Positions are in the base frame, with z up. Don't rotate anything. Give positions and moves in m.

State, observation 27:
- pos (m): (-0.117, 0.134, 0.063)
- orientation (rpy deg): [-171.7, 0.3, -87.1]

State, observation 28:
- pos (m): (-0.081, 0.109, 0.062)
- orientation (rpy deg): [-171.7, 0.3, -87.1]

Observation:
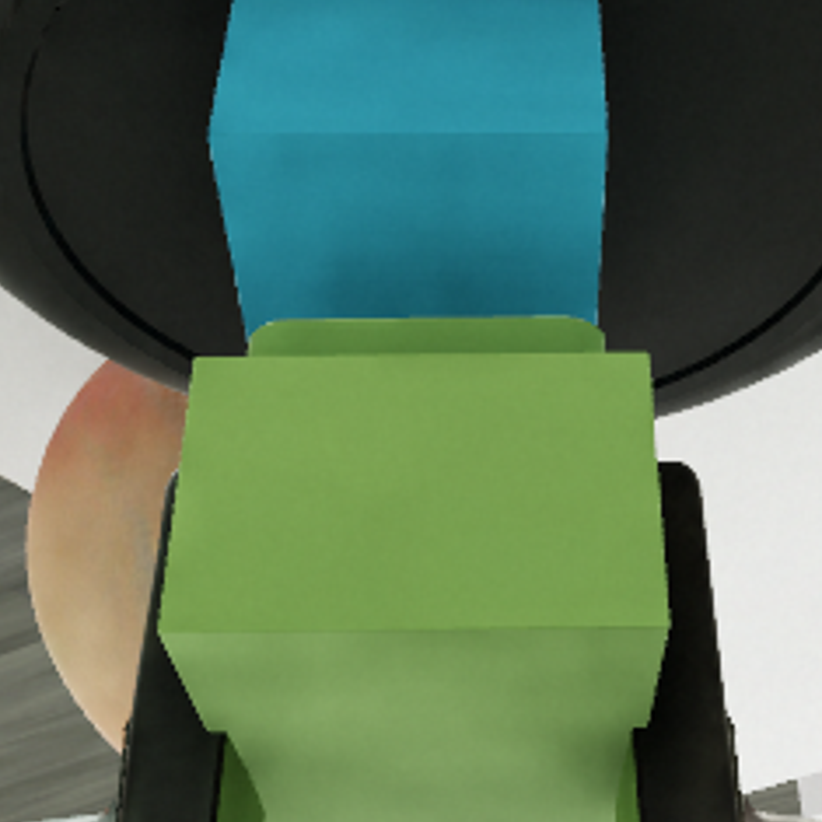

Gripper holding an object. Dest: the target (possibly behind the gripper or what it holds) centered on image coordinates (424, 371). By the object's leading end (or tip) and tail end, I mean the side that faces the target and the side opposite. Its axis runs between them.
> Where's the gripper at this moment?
(-0.081, 0.109, 0.062)
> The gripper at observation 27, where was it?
(-0.117, 0.134, 0.063)
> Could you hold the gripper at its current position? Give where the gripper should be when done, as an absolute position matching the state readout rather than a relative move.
(-0.081, 0.109, 0.062)
